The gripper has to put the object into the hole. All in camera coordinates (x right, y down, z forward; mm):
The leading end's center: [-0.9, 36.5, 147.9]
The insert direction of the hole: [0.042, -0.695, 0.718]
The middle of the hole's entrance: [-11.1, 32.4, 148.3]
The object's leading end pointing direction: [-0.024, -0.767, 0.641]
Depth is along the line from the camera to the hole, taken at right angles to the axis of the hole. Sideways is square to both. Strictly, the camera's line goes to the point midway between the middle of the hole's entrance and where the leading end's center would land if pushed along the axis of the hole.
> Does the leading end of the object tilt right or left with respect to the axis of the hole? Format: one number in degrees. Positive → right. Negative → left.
-4
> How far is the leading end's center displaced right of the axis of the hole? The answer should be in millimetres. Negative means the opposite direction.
10.4
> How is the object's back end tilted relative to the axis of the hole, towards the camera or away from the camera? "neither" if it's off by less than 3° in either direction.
away
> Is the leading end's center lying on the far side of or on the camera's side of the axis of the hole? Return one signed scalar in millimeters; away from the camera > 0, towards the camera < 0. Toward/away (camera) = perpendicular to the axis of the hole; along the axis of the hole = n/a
1.9
